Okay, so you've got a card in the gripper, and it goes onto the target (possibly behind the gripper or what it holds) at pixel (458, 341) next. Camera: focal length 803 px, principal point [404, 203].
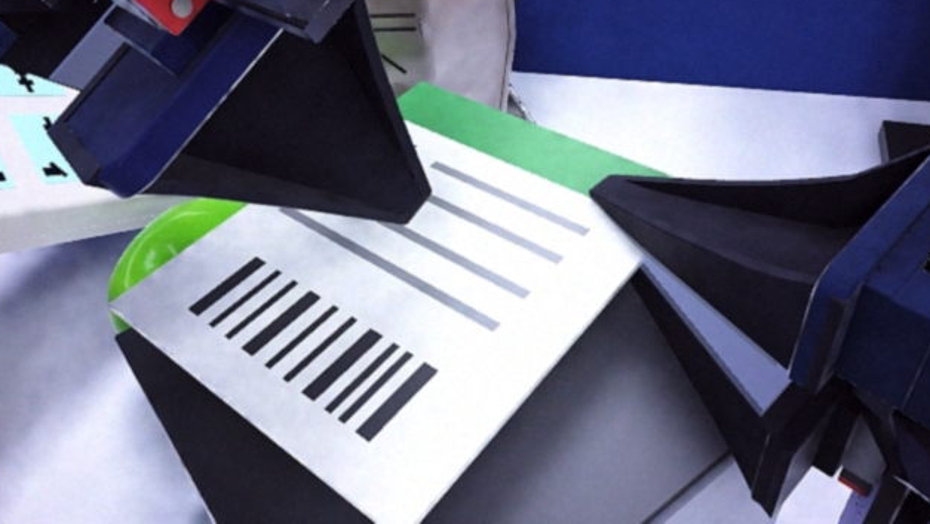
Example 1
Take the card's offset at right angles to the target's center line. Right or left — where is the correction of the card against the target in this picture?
Right
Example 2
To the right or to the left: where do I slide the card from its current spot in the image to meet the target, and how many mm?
To the right, 9 mm
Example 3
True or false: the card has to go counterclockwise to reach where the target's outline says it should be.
False.
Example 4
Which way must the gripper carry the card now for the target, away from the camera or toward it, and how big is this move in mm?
Toward the camera, 8 mm.
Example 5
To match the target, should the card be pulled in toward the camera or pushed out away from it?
Pulled in
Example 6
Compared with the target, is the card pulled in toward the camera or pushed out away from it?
Pushed out
